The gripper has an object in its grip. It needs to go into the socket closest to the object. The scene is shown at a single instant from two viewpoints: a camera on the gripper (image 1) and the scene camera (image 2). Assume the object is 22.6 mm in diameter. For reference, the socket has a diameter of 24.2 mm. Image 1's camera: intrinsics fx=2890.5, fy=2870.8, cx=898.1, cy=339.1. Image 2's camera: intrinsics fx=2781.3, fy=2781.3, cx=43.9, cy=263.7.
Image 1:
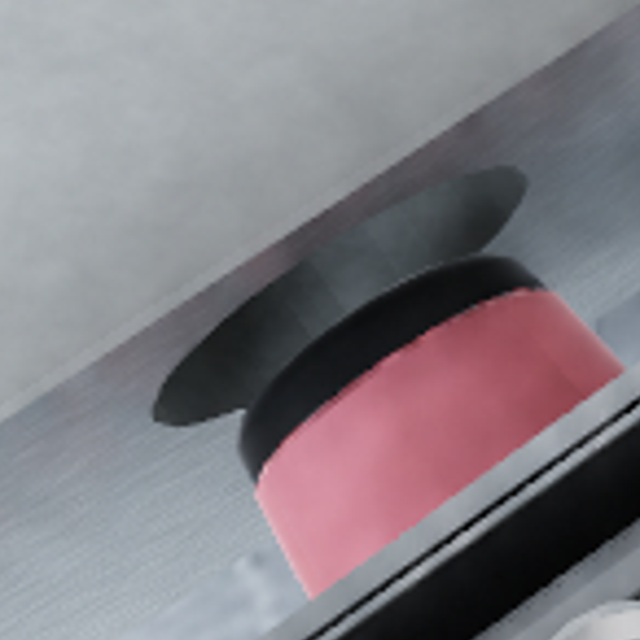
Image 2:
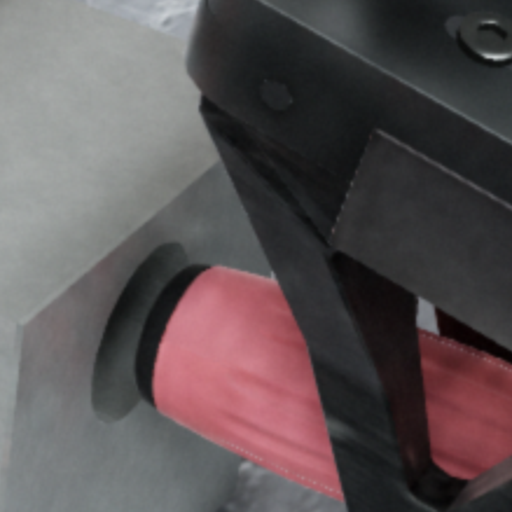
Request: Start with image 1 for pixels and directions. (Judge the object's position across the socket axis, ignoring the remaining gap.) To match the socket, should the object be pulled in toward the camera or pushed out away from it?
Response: Pushed out
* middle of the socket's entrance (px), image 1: (344, 298)
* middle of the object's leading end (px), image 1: (361, 330)
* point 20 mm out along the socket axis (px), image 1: (550, 594)
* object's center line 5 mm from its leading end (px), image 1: (413, 403)
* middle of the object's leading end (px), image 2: (159, 327)
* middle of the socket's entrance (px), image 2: (141, 333)
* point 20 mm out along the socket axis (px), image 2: (284, 392)
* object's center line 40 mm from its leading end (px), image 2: (457, 444)
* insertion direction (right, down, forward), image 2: [-0.85, -0.35, 0.39]
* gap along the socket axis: 2.5 mm
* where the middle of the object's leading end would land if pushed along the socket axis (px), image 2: (142, 320)
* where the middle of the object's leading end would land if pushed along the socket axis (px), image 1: (335, 293)

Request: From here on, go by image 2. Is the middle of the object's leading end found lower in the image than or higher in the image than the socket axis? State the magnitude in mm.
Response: higher, 1.5 mm

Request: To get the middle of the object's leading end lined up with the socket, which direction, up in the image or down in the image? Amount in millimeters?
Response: down, 1.5 mm

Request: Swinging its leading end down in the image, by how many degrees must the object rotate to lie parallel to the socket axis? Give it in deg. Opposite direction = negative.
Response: -1

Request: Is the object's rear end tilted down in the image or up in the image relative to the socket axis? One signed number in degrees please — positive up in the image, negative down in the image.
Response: 1
